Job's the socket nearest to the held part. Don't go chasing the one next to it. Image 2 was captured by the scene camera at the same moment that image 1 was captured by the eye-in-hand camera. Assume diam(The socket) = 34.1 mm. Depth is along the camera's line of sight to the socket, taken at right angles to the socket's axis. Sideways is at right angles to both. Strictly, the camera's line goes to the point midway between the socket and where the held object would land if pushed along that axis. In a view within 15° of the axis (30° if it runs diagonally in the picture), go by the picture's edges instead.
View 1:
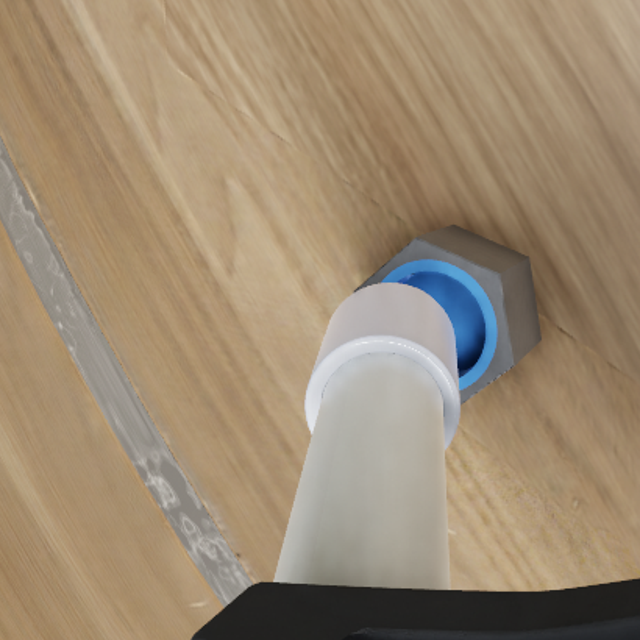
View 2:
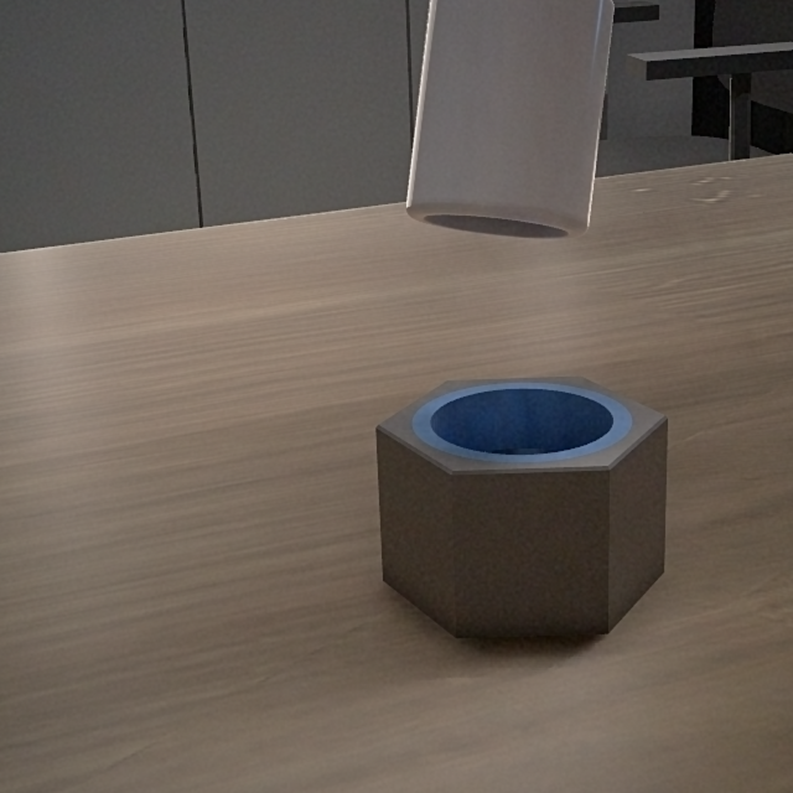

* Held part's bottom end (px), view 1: (390, 343)
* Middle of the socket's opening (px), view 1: (431, 328)
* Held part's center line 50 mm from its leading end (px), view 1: (380, 426)
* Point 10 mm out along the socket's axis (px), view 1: (418, 336)
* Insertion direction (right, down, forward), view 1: [0.28, -0.29, 0.92]
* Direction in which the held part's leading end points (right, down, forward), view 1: [-0.09, -0.39, 0.92]
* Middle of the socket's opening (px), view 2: (521, 419)
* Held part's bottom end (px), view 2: (495, 226)
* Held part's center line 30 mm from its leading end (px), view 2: (514, 62)
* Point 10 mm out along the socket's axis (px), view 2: (520, 369)
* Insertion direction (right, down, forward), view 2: [0.04, 0.94, 0.35]
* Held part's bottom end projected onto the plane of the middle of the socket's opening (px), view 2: (499, 413)
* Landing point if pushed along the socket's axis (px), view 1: (440, 313)
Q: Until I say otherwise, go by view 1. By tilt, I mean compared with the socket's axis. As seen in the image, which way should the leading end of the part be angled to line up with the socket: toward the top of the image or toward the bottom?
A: bottom
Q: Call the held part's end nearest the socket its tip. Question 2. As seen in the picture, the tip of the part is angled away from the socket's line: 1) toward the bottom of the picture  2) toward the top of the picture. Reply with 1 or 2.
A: 2
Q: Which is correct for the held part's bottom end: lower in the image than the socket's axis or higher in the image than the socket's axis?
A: Higher
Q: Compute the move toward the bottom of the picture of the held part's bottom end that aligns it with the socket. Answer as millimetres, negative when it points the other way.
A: 2.2
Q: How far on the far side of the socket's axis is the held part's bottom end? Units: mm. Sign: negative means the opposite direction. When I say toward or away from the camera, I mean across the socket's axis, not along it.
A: -5.1
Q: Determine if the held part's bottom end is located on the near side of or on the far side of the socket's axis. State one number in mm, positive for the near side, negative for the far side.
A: 5.1
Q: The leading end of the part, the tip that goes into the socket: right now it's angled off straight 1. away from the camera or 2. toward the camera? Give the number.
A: 1
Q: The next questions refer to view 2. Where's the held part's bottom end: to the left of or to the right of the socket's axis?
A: Left
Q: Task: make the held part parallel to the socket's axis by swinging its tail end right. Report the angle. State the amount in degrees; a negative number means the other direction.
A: -7
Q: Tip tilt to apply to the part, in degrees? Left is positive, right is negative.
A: -7°
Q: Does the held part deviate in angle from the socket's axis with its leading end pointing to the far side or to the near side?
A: Near side
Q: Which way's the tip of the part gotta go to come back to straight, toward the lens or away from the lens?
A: Away
